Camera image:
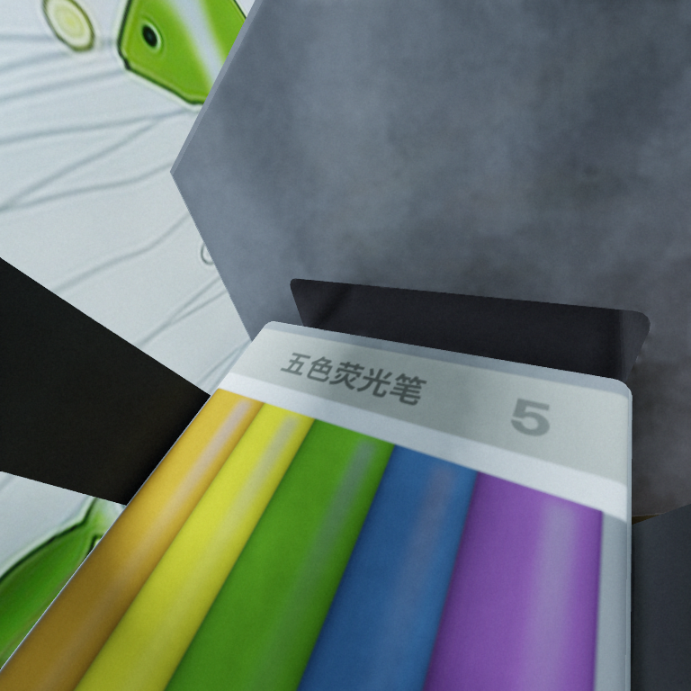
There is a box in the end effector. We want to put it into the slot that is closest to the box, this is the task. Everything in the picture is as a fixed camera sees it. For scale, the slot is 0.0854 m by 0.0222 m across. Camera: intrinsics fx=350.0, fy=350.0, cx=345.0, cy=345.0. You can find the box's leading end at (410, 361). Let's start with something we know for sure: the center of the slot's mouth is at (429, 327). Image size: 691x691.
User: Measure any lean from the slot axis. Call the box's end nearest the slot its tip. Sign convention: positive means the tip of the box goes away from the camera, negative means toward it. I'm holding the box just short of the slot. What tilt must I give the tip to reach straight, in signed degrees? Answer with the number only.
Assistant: 8

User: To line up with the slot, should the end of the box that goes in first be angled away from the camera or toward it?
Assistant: away

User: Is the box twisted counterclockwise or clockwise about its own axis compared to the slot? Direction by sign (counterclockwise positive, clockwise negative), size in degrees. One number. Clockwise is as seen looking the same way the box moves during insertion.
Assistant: 1

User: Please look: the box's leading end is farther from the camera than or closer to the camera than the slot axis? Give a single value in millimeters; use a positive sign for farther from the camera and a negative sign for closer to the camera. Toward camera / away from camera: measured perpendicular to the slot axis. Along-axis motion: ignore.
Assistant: -0.6

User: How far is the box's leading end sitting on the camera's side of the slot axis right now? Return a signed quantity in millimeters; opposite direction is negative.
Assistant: 0.6

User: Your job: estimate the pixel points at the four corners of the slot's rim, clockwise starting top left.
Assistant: (286, 277), (657, 313), (620, 393), (306, 335)

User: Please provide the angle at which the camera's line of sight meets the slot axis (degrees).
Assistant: 42

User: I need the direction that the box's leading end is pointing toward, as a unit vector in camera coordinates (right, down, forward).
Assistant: [0.43, -0.74, 0.52]

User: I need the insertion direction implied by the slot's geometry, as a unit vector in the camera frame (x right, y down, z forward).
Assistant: [0.46, -0.64, 0.62]

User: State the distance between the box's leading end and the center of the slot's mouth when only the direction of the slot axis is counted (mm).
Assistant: 14.0
